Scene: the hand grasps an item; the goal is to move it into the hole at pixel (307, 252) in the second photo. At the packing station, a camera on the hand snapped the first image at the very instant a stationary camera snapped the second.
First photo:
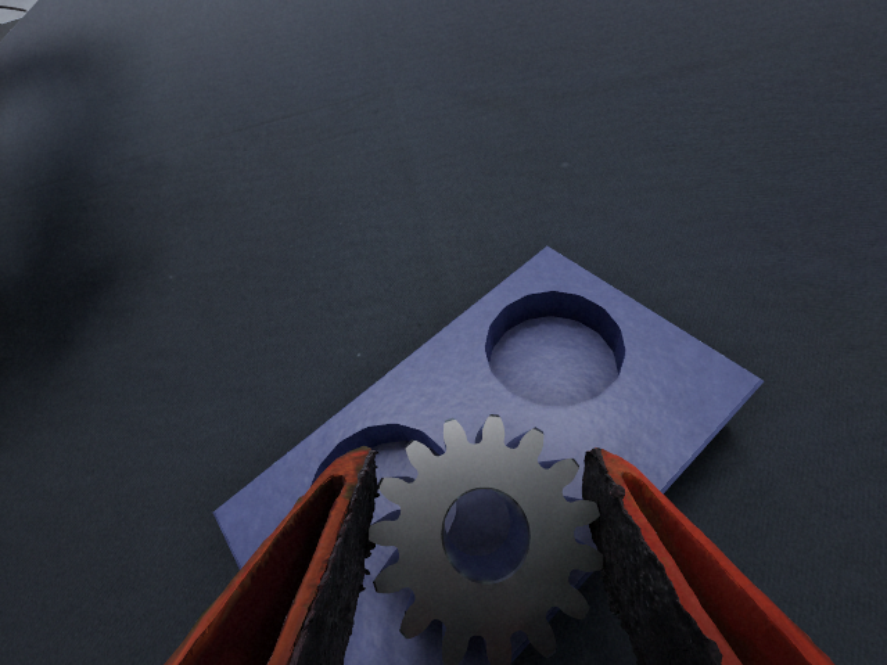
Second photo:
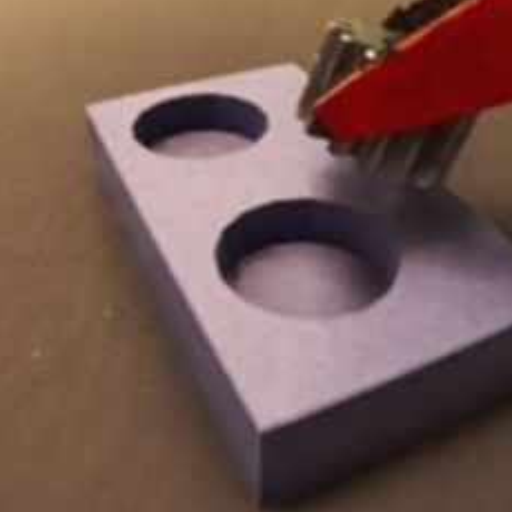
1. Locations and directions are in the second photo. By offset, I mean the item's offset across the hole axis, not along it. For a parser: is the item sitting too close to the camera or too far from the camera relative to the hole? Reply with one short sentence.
It is too far from the camera.
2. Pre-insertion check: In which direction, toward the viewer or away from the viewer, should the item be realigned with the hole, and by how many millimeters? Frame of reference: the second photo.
Toward the viewer, 27.4 mm
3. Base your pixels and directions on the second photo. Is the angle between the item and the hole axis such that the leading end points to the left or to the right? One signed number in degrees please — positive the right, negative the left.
-18
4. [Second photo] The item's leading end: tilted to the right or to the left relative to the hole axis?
Left
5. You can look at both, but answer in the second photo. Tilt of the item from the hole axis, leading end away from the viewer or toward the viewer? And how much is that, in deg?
7° toward
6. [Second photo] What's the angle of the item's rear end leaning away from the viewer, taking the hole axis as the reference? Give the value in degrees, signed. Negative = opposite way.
7
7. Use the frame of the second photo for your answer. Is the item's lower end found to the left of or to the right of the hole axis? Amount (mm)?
13.0 mm right
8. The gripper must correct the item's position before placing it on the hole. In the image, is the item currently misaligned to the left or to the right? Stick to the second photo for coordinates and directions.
To the right
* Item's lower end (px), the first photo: [477, 519]
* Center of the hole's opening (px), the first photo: [380, 497]
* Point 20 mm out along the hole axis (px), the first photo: [357, 476]
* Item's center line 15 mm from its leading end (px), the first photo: [481, 527]
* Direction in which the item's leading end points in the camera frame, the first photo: [0.01, 0.30, 0.95]
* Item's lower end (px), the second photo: [371, 140]
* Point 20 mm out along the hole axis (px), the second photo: [312, 181]
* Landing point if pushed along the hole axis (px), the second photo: [365, 192]
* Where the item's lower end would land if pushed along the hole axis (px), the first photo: [483, 532]
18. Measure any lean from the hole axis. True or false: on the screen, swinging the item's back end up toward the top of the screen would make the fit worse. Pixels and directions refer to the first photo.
False
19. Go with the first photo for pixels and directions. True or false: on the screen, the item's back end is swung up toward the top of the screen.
False
